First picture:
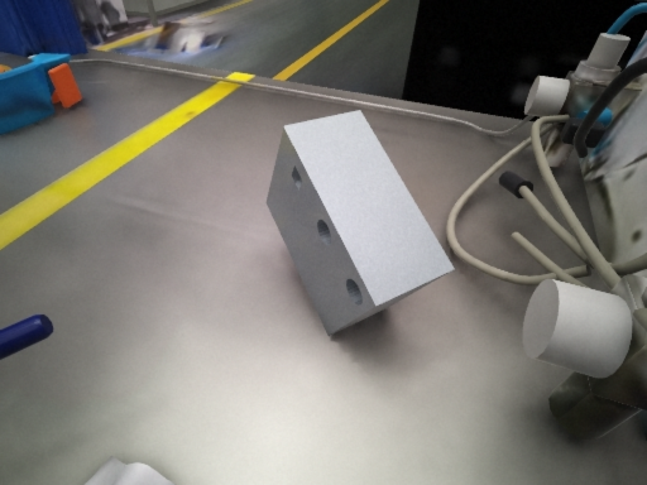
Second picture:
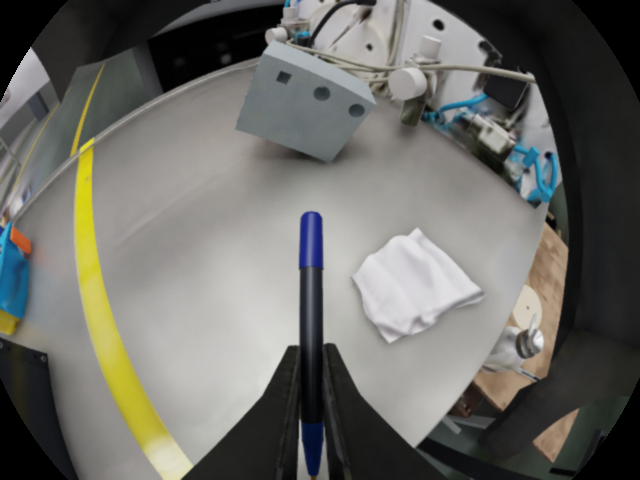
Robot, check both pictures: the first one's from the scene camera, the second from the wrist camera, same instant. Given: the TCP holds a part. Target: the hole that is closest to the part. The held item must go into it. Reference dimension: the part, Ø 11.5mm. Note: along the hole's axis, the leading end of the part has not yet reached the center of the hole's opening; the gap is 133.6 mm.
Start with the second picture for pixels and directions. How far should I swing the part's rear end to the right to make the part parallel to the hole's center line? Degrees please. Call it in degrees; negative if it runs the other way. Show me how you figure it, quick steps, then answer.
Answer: Leading end at (311, 215)
50 mm back along its center line: (311, 317)
If it were straight, that would be at (309, 314)
The difference has a component of 0.9 px to the right
At about 2.34 px/mm, that's 0.9 / 2.34 = 0.4 mm
Its rear end leans asin(0.4 / 50) = 0° that way
So: 0
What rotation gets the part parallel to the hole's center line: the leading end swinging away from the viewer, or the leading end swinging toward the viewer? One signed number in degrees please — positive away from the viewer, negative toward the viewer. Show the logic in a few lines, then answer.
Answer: Leading end at (311, 215)
50 mm back along its center line: (311, 317)
If it were straight, that would be at (309, 314)
The difference has a component of 3.7 px away from the viewer
At about 0.49 px/mm, that's 3.7 / 0.49 = 7.6 mm
Its rear end leans asin(7.6 / 50) = 9° that way, so its leading end points toward the viewer
So: 9
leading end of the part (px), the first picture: (46, 323)
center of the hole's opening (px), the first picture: (324, 232)
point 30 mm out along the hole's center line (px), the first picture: (274, 249)
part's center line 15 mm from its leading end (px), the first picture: (8, 341)
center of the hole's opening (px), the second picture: (321, 93)
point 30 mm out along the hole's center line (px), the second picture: (322, 108)
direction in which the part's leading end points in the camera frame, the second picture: [-0.01, -0.93, 0.37]
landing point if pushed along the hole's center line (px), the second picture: (314, 96)
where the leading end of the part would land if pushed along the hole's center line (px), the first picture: (318, 230)
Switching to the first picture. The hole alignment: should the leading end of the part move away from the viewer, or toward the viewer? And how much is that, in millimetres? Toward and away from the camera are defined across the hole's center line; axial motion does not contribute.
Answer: toward, 7.0 mm
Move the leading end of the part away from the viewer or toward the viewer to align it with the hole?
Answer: toward
